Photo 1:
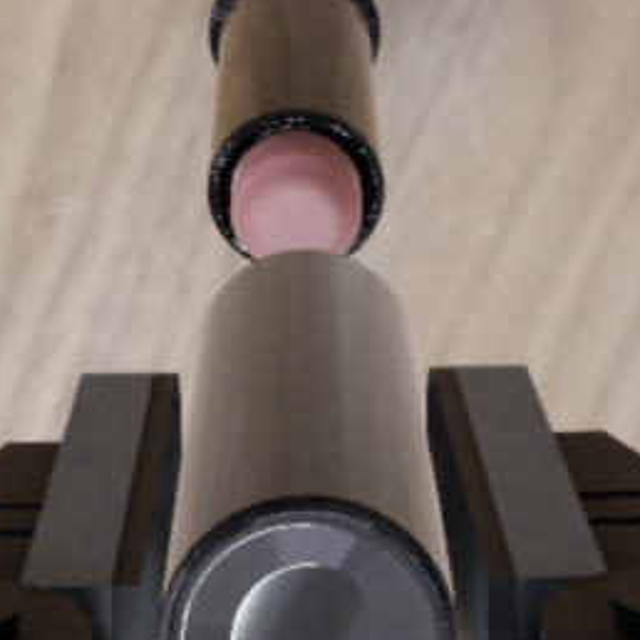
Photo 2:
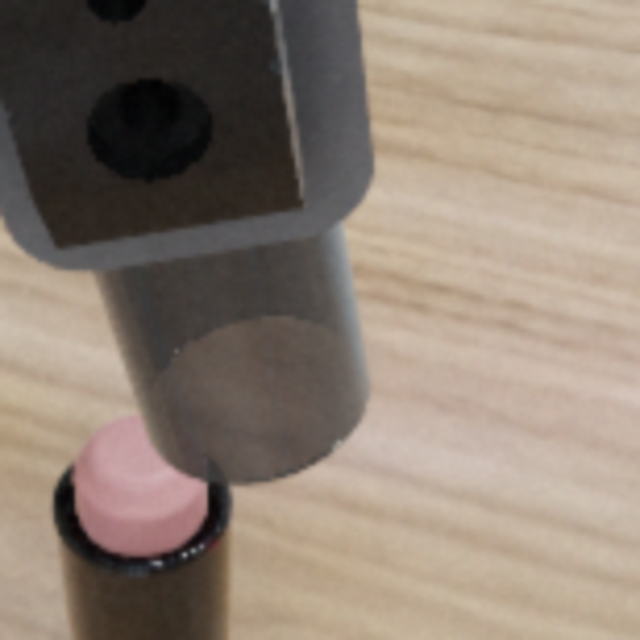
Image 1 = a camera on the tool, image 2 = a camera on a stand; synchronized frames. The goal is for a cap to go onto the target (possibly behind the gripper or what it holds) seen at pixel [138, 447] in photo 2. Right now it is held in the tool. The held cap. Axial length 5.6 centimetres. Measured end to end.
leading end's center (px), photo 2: (255, 397)
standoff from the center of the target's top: 5.1 mm
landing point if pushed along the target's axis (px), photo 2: (253, 438)
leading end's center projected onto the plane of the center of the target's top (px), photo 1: (305, 327)
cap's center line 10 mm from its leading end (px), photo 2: (232, 309)
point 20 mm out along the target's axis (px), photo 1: (297, 337)
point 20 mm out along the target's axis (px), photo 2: (127, 269)
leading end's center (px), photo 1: (306, 355)
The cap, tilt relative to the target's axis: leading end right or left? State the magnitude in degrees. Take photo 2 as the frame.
10.9 degrees right
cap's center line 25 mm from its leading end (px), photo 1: (307, 459)
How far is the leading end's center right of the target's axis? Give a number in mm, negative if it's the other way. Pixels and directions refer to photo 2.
9.7
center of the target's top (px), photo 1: (296, 226)
